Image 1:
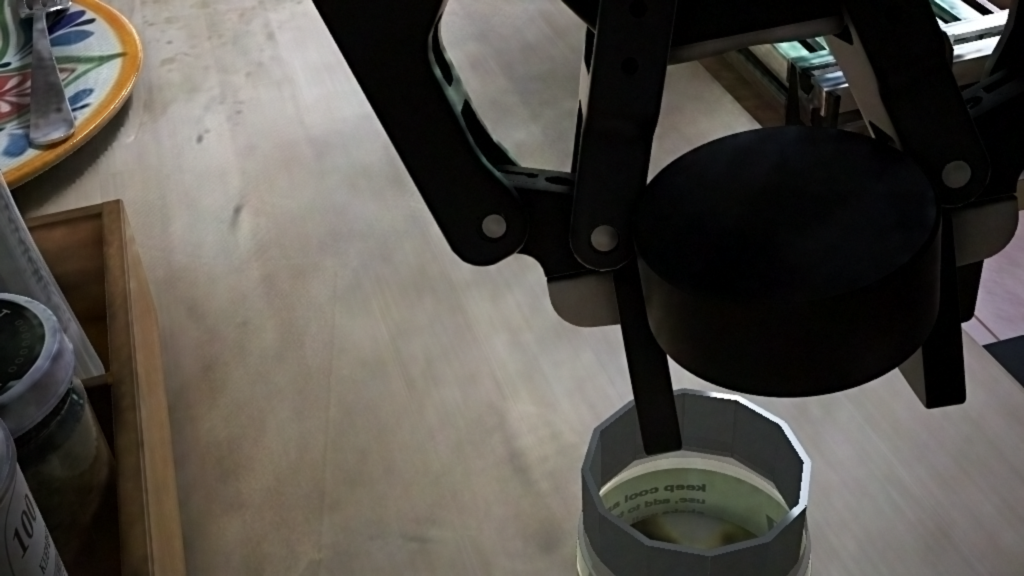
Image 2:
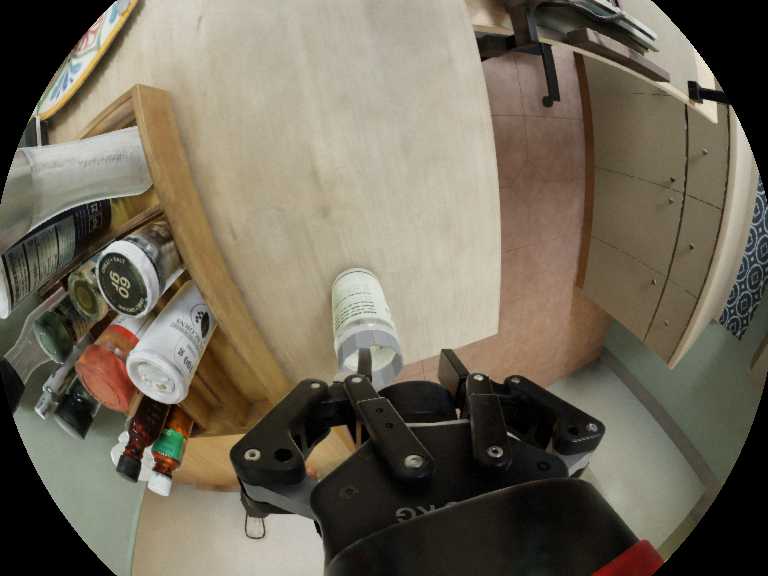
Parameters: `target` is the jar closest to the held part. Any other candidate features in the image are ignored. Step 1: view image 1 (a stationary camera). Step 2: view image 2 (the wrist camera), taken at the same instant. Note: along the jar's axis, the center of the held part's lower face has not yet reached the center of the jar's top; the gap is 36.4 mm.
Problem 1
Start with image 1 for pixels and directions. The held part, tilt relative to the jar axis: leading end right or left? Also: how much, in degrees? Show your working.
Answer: Leading end at (788, 297)
20 mm back along its center line: (782, 205)
If it were straight, that would be at (799, 200)
The difference has a component of 16.4 px left
At about 6.36 px/mm, that's 16.4 / 6.36 = 2.6 mm
Its back end leans asin(2.6 / 20) = 7° that way, so its leading end points right
Final answer: Right, 7°
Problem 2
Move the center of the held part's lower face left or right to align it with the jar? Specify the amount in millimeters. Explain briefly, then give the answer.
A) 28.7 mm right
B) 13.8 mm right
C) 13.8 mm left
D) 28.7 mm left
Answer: Leading end at (788, 297), jar at (696, 465)
Gap along the axis ≈ 36.4 mm
Pushed straight on, it lands at (772, 447)
Its miss has a component of 74.0 px right
Scale that way ≈ 5.38 px/mm
Offset = 74.0 / 5.38 = 13.8 mm
Final answer: C
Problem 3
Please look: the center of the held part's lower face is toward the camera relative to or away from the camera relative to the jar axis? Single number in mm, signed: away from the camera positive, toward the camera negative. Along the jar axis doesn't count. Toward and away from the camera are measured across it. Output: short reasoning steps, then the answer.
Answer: Image 1: leading end at (788, 297), jar at (696, 465)
Image 2: leading end at (409, 407), jar at (372, 368)
Let g be the gap along the axis, d the offset away from image 1's camera, and s the offset to the right in image 1
s ≈ 13.8 mm
In image 1 it looks 29.6 mm out along the axis: 0.69 g + 0.72 d - 0.03 s = 29.6
In image 2 it looks 26.4 mm out along the axis: 0.73 g - 0.62 d + 0.29 s = 26.4
Solving: g = 36.4 mm, d = 6.8 mm
Final answer: 6.8
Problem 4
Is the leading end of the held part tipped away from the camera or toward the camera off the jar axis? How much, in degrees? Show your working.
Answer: Leading end at (788, 297)
20 mm back along its center line: (782, 205)
If it were straight, that would be at (799, 200)
The difference has a component of 4.8 px toward the camera
At about 3.42 px/mm, that's 4.8 / 3.42 = 1.4 mm
Its back end leans asin(1.4 / 20) = 4° that way, so its leading end points away from the camera
Final answer: Away, 4°
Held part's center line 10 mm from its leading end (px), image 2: (411, 422)
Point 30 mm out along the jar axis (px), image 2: (381, 405)
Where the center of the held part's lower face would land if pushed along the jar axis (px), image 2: (395, 363)
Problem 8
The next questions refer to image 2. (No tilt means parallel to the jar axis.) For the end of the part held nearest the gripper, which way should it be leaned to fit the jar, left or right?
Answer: right
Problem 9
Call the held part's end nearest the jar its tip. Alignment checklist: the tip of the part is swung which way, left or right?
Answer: right
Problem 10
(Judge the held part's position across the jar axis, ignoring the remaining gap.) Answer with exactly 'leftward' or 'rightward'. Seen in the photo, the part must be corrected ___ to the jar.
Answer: leftward
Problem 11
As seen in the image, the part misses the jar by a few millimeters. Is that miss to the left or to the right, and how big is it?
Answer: To the right, 15.3 mm
